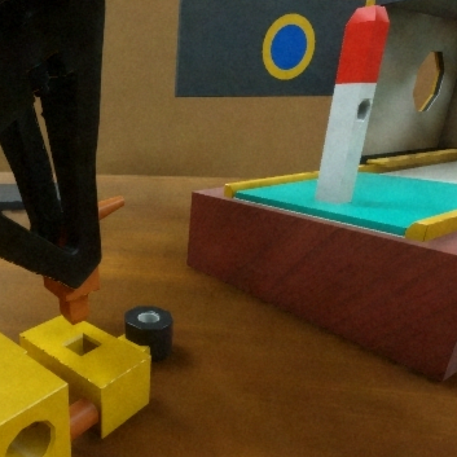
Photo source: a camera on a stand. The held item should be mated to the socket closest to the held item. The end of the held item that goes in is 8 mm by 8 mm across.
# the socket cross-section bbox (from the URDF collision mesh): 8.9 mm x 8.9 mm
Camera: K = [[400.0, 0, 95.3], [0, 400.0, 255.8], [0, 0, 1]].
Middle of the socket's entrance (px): (81, 344)
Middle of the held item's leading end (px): (75, 319)
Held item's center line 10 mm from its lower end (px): (73, 296)
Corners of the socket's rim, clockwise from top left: (62, 344), (82, 334), (100, 344), (81, 355)
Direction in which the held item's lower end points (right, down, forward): [0.07, 0.91, 0.41]
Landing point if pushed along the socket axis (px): (76, 334)
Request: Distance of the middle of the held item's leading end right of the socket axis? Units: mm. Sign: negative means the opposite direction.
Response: -2
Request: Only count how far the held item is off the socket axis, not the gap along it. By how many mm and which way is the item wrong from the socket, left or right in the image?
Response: 2 mm left
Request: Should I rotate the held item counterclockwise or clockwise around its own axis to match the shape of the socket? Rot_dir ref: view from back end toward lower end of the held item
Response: Counterclockwise
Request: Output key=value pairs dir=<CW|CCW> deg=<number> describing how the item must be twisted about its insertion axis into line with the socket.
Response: dir=CCW deg=10
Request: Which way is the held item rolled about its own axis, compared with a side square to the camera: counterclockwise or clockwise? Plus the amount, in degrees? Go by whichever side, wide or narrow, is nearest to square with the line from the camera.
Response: Counterclockwise, 28 deg
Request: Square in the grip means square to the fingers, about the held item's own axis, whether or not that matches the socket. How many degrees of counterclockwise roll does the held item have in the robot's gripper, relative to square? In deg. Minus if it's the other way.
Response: -8
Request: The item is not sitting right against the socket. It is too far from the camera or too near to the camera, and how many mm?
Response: Too far from the camera, by 7 mm.
